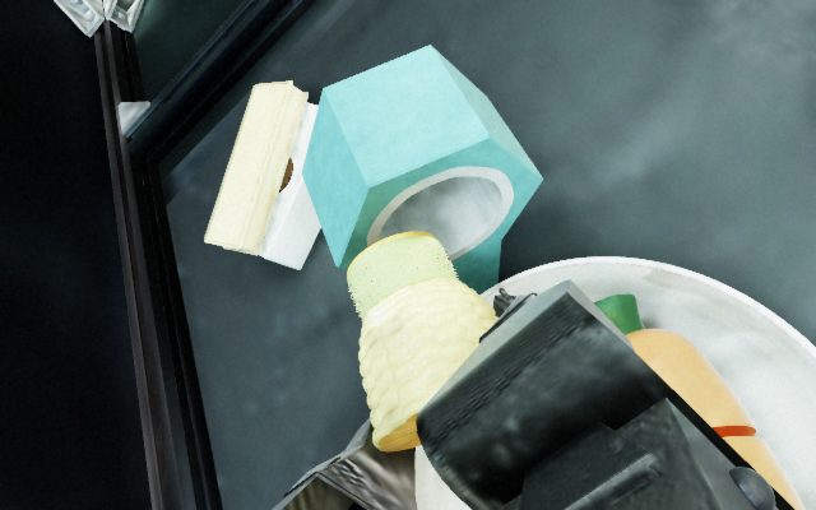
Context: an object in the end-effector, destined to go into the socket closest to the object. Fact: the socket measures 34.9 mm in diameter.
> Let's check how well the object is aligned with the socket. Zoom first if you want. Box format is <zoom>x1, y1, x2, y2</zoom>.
<zoom>210, 90, 610, 490</zoom>
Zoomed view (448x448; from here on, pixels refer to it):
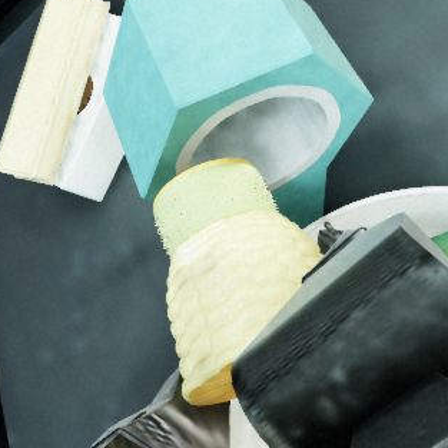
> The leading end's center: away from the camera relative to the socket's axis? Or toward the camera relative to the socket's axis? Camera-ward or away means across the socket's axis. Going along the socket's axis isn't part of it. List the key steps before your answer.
Leading end at [205, 191], socket at [259, 149]
Gap along the axis ≈ 6.5 mm
Pushed straight in, it lands at [195, 169]
Its miss has a component of 10.6 px toward the camera
Scale that way ≈ 2.35 px/mm
Offset = 10.6 / 2.35 = 4.5 mm
Final answer: toward
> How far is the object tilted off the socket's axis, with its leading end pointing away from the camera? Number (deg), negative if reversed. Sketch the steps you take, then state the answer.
Leading end at [205, 191]
30 mm back along its center line: [258, 312]
If it were straight, that would be at [257, 310]
The difference has a component of 2.7 px away from the camera
At about 1.7 px/mm, that's 2.7 / 1.7 = 1.6 mm
Its back end leans asin(1.6 / 30) = 3° that way, so its leading end points toward the camera
Final answer: -3
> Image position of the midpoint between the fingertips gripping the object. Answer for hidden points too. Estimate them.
[270, 315]
